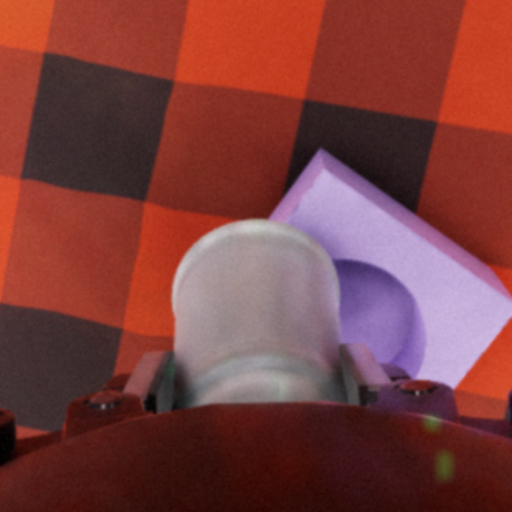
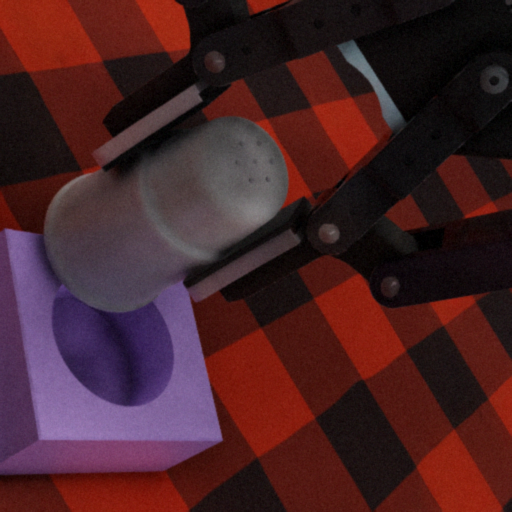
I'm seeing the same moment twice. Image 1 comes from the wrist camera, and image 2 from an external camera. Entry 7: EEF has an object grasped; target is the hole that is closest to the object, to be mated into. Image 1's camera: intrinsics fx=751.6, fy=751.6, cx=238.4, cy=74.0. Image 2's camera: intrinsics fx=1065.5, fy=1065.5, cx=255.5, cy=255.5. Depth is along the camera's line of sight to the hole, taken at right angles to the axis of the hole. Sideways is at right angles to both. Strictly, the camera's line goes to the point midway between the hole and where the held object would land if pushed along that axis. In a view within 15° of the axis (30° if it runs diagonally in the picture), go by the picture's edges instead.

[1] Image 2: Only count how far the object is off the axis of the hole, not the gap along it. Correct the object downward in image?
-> Yes

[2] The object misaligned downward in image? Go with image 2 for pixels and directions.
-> No

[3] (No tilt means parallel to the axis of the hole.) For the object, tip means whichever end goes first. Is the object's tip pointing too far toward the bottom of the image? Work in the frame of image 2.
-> No

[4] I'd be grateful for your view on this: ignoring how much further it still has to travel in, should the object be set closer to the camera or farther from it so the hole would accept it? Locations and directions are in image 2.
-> closer

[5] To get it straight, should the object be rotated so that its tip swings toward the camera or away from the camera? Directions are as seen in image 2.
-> Toward the camera
